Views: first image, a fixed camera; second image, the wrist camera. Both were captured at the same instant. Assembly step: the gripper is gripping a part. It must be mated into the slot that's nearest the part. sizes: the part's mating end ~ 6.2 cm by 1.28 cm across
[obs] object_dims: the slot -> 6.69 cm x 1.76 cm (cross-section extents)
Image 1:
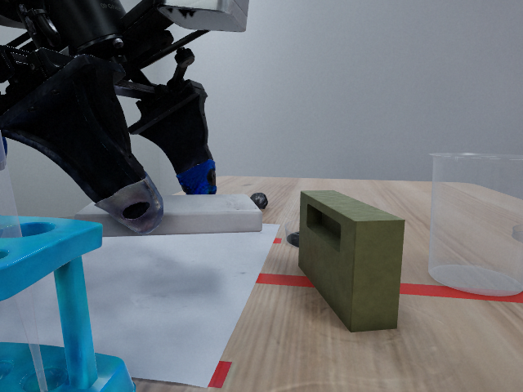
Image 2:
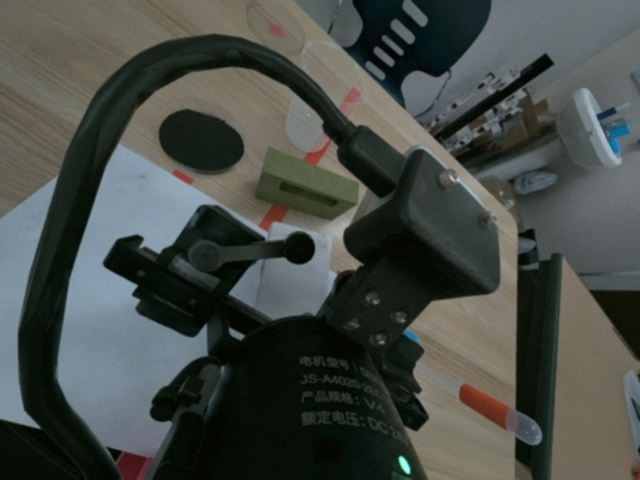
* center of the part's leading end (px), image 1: [254, 210]
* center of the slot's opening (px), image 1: [321, 225]
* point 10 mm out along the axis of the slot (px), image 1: [307, 225]
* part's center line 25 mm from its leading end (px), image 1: [216, 211]
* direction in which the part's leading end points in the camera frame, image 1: [0.98, -0.01, 0.18]
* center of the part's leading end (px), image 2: [302, 229]
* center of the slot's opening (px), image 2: [309, 195]
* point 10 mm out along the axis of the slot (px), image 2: [308, 203]
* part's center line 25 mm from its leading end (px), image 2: [298, 254]
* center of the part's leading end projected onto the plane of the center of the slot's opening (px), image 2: [308, 190]
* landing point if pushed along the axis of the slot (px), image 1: [319, 209]
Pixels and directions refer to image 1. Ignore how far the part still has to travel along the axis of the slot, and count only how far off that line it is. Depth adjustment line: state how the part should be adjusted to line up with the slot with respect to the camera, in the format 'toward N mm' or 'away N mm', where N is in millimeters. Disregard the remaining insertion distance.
toward 2.6 mm
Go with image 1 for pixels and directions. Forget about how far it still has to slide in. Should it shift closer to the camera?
Yes
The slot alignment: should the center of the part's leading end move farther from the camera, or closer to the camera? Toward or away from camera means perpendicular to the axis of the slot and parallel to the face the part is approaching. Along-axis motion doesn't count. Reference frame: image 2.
farther
